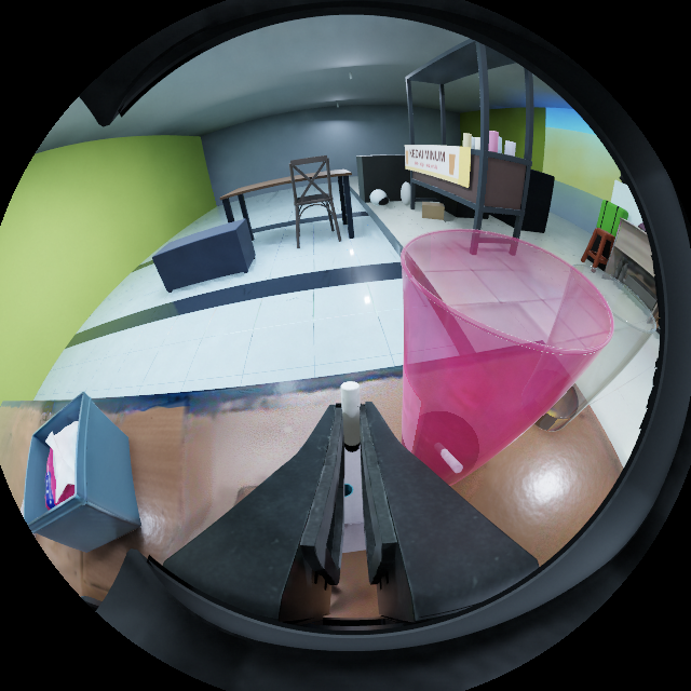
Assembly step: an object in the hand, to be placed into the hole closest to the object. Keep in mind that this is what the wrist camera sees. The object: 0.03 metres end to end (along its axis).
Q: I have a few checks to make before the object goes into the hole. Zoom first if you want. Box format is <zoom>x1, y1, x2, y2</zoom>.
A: <zoom>300, 360, 480, 540</zoom>
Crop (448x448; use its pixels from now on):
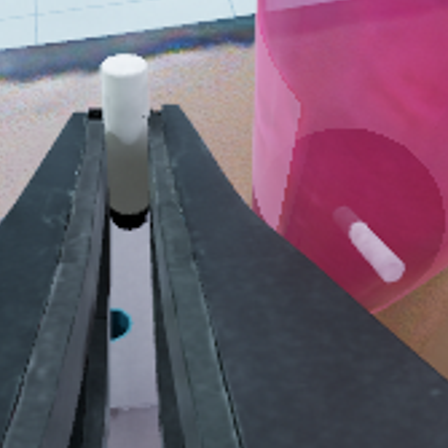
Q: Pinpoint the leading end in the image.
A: (129, 226)
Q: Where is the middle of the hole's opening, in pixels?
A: (109, 324)
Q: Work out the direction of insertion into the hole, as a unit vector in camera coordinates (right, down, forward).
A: [0.03, 0.96, 0.28]
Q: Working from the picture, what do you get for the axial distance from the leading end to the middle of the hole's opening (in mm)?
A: 32.2 mm
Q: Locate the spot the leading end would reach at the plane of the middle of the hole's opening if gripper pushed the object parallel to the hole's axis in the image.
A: (131, 347)
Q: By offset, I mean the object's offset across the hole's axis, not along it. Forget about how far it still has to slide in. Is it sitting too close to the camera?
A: Yes
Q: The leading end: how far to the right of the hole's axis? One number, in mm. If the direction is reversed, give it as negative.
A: 4.2
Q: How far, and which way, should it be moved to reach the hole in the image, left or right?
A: 4.2 mm left
